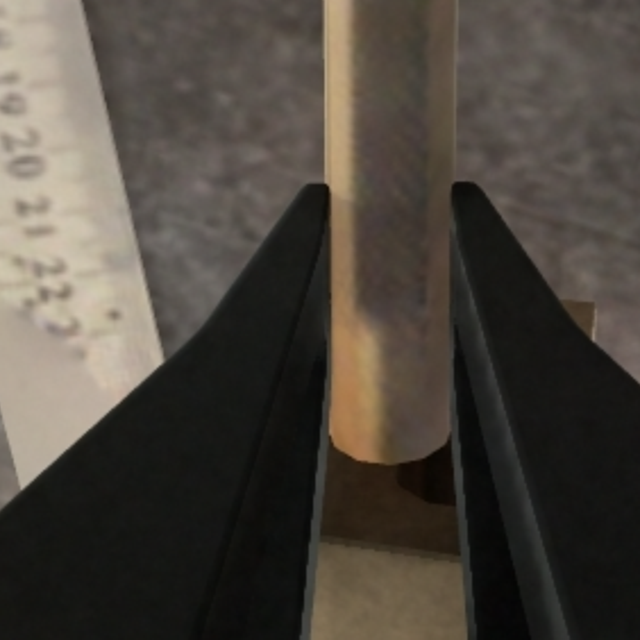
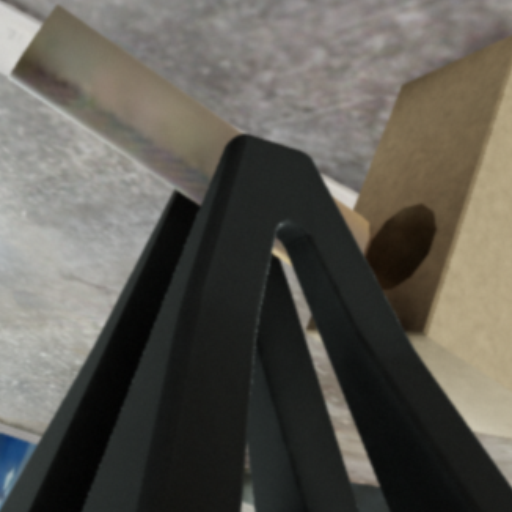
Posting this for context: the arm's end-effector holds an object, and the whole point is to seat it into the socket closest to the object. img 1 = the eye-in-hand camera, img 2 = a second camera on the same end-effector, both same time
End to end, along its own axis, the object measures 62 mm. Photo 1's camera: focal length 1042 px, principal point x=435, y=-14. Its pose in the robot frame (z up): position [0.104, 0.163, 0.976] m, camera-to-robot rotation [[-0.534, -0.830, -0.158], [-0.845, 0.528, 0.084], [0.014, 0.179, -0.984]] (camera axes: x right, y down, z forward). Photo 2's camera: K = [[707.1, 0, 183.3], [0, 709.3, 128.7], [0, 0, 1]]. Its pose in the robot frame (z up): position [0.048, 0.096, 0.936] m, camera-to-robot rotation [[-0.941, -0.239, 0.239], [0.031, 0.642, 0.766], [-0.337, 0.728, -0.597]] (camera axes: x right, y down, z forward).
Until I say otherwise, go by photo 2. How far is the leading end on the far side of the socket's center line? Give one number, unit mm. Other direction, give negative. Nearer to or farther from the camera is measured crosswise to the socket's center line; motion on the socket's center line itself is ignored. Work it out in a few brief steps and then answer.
Photo 2: leading end at x=341, y=250, socket at x=397, y=247
Photo 1: leading end at x=390, y=426, socket at x=462, y=460
Let g be the gap along the axis, d the offset away from photo 2's camera, and s the offset downward in photo 2
s ≈ 5.8 mm
In photo 2 it looks 7.2 mm out along the axis: 0.86 g + 0.51 d - 0.01 s = 7.2
In photo 1 it looks -8.1 mm across the axis (right is positive): -0.81 d - 0.58 s = -8.1
Solving: g = 5.0 mm, d = 5.8 mm
So: 5.8

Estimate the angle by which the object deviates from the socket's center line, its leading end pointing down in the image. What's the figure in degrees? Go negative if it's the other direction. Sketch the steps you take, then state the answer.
Leading end at x=341, y=250
50 mm back along its center line: x=98, y=86
If it were straight, that would be at x=97, y=87
The difference has a component of 1.8 px up in the image
At about 6.39 px/mm, that's 1.8 / 6.39 = 0.3 mm
Its tail end leans asin(0.3 / 50) = 0° that way
So: 0
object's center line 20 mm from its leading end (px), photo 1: x=389, y=260
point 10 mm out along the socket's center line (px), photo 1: x=462, y=380
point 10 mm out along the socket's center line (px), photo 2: x=351, y=215
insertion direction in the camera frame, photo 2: [0.81, 0.54, 0.21]
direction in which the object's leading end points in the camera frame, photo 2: [0.81, 0.55, 0.21]
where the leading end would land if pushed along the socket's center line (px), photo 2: x=363, y=265
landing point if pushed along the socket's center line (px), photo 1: x=390, y=466
